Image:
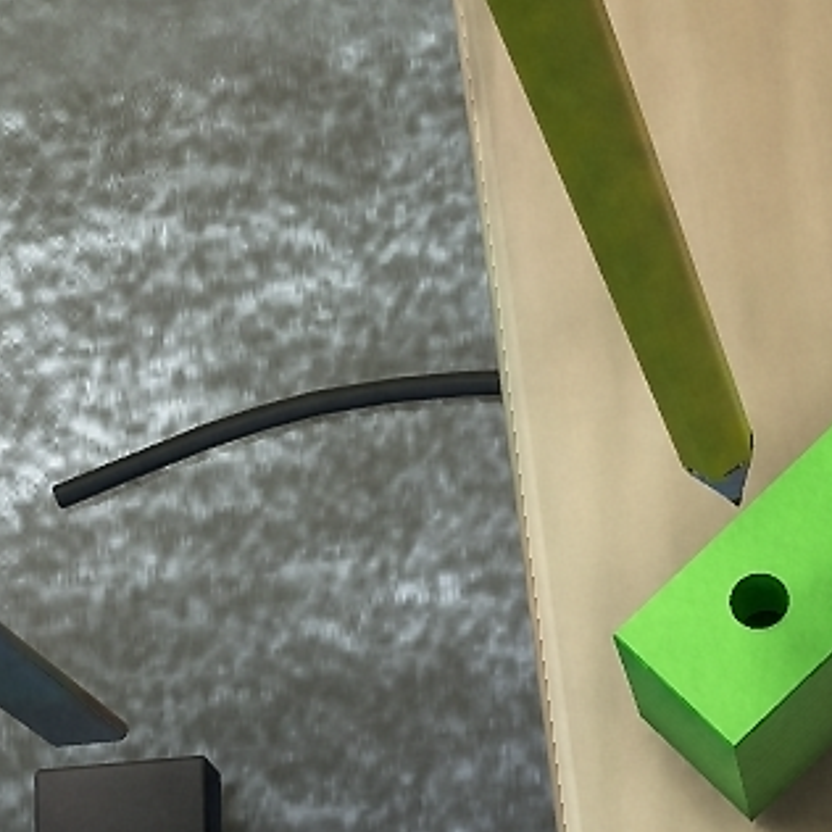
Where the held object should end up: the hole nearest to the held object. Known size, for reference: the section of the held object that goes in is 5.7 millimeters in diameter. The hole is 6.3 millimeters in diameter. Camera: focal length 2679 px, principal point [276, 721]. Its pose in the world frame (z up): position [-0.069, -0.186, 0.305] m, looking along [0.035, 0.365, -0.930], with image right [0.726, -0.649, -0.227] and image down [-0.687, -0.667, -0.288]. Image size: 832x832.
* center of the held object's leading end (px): [738, 503]
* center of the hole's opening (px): [759, 600]
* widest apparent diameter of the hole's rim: 60 px
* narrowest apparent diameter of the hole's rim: 55 px
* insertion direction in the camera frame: [0.23, 0.29, 0.93]
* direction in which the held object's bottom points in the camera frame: [0.29, 0.27, 0.92]
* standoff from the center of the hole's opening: 14 mm
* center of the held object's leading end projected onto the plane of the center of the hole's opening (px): [746, 551]
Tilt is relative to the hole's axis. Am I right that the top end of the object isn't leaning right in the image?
Yes
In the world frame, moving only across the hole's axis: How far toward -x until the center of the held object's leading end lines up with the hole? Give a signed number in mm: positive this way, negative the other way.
+3
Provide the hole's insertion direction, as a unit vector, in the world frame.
[0.00, 0.00, -1.00]
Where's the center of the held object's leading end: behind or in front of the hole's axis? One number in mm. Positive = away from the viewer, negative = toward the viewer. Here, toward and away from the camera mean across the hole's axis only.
+6
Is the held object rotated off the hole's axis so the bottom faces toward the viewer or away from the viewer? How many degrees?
0 deg
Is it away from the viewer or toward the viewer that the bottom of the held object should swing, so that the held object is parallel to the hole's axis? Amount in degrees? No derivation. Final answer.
0 deg
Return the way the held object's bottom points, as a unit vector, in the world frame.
[0.06, -0.03, -1.00]
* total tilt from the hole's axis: 4 deg
